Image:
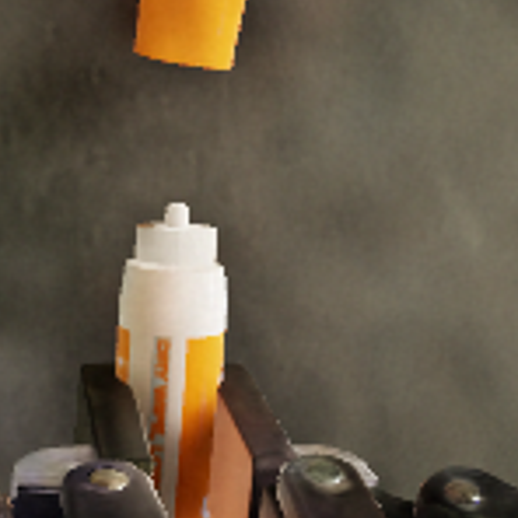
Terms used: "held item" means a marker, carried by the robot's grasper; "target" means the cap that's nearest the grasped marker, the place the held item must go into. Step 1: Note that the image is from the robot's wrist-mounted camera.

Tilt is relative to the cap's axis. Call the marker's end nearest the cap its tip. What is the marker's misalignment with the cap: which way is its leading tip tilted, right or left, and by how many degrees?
Left, 7 degrees

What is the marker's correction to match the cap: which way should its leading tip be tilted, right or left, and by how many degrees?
Right, 7 degrees

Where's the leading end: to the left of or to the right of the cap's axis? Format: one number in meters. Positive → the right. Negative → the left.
0.0030

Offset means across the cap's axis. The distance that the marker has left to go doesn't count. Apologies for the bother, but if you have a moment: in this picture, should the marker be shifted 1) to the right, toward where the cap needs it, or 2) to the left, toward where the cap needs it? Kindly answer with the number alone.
2

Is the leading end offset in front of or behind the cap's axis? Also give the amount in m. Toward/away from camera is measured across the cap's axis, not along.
Unclear from this view: probably between 0.0100 m in front and 0.0150 m behind. A closer look or another angle would help.

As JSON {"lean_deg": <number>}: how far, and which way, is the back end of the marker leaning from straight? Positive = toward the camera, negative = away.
{"lean_deg": 9}

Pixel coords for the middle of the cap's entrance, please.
(182, 59)

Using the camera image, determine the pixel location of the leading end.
(178, 202)

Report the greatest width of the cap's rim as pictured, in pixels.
89

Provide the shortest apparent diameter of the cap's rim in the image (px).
8

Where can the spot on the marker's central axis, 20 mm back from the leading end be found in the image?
(171, 326)

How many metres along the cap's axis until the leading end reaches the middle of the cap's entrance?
0.0223 m

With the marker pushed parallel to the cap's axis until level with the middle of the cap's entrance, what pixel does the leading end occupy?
(201, 64)

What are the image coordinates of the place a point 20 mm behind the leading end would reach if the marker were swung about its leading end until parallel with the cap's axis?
(157, 319)

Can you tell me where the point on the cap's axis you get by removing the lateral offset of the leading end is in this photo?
(160, 195)

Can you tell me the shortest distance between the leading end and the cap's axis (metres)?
0.0043
